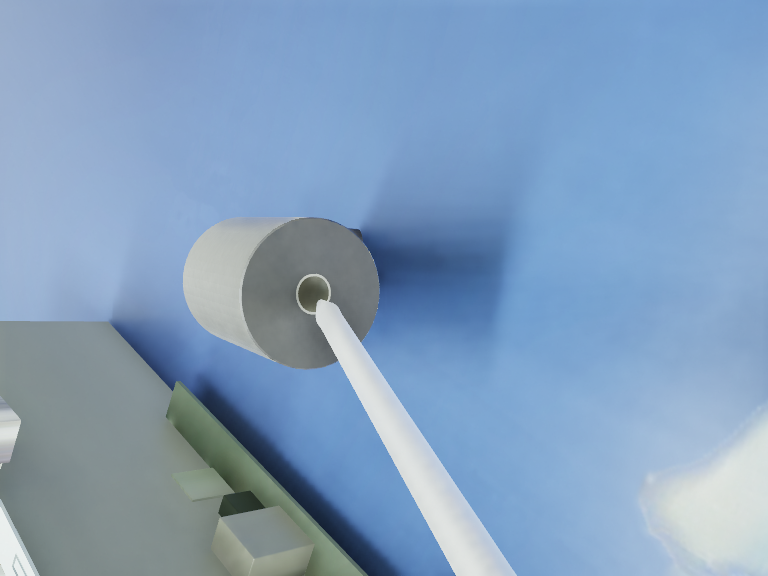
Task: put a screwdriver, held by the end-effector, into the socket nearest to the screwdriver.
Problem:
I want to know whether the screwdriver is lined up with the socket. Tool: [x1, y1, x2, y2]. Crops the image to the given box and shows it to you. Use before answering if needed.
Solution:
[270, 220, 400, 350]
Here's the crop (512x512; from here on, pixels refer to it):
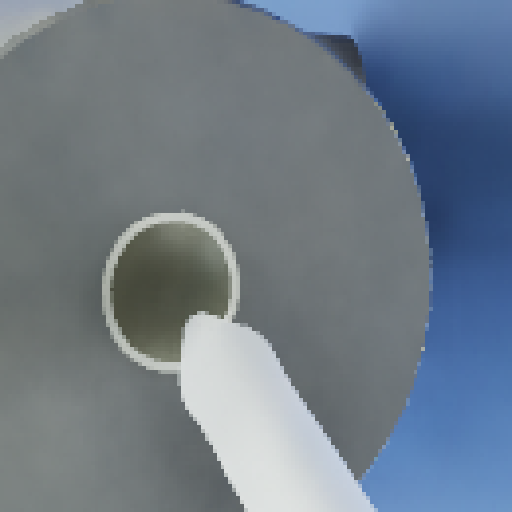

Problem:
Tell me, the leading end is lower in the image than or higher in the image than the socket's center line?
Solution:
lower

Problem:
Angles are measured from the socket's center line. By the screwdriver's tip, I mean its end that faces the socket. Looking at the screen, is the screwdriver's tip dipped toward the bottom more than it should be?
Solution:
No

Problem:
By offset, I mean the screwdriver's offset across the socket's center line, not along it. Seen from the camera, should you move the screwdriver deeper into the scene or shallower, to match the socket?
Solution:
Shallower

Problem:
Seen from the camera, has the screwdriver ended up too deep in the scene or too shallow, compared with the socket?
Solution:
Too deep

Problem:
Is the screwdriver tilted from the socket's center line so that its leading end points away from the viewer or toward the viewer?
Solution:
away

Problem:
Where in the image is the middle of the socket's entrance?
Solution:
[171, 292]

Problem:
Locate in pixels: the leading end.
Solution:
[200, 329]

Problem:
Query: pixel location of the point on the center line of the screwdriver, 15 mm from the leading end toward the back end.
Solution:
[239, 403]

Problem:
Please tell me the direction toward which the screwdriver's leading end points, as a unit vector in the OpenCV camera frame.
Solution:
[-0.22, -0.25, 0.94]

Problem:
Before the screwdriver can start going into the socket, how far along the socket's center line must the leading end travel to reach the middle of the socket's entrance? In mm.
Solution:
2.4 mm

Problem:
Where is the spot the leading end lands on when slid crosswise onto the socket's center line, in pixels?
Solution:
[188, 295]

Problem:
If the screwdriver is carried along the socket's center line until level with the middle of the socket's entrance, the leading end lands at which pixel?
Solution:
[184, 325]

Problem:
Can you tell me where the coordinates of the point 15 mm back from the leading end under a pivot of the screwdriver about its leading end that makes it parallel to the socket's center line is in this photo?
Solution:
[313, 355]
